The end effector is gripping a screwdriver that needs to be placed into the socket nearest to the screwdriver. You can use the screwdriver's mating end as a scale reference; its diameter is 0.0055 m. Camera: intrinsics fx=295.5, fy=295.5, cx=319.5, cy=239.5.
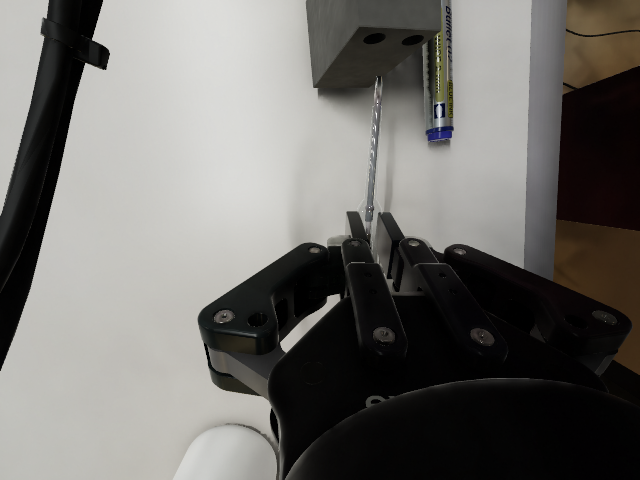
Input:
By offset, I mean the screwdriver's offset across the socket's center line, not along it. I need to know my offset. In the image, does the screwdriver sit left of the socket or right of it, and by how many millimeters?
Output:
Right of it, 1.6 mm

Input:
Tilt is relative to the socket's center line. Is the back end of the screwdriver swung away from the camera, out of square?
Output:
Yes

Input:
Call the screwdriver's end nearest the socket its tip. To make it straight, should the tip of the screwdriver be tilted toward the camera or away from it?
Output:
The tip should be tilted 4° away from the camera.

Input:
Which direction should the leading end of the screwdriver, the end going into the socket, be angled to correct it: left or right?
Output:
left

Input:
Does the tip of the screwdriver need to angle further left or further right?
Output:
Further left

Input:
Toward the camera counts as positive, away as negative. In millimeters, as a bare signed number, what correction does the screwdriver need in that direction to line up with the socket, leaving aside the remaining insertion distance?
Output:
2.2

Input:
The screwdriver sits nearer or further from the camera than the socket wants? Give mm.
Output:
Further, 2.2 mm.
